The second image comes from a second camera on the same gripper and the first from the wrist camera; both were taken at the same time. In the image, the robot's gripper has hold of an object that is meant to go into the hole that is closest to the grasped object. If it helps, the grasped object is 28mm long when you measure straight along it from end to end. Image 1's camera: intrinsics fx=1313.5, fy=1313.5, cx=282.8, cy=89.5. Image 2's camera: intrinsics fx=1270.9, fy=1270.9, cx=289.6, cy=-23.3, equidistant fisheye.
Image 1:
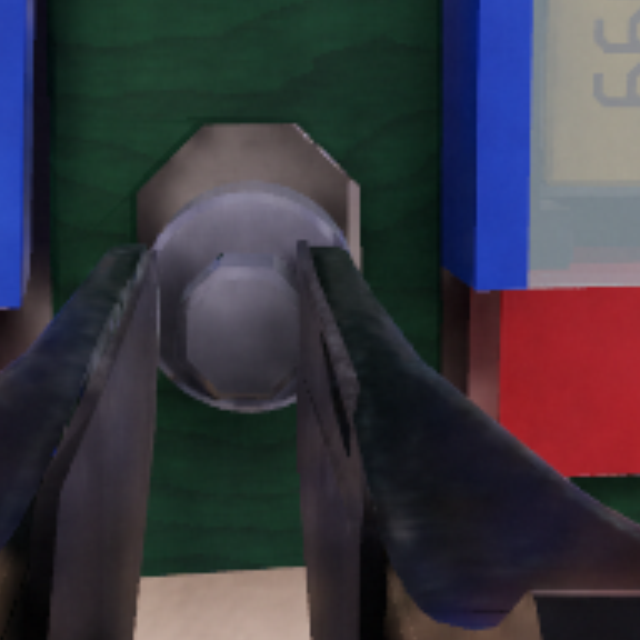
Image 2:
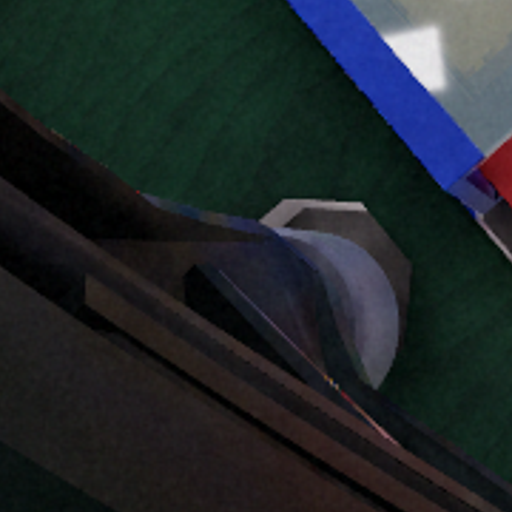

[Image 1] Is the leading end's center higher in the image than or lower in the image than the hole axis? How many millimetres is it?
lower, 5 mm
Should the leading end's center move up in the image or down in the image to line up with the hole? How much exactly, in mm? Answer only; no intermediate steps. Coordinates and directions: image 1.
up, 5 mm
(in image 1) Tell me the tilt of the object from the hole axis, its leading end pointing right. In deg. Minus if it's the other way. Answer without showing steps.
8
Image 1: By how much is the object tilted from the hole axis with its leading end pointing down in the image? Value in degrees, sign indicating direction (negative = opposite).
0
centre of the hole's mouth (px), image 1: [250, 237]
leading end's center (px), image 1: [251, 282]
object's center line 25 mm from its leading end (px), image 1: [245, 329]
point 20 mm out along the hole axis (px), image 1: [271, 266]
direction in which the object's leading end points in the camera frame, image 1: [0.00, -0.05, 1.00]
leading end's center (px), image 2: [315, 325]
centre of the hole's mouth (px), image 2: [308, 299]
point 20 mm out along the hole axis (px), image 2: [253, 283]
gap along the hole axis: 4 mm
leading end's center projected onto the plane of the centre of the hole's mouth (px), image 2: [326, 327]
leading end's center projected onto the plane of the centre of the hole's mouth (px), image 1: [247, 276]
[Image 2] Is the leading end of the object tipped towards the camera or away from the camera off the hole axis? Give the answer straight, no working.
towards
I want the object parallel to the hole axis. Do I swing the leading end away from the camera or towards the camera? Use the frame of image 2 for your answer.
away
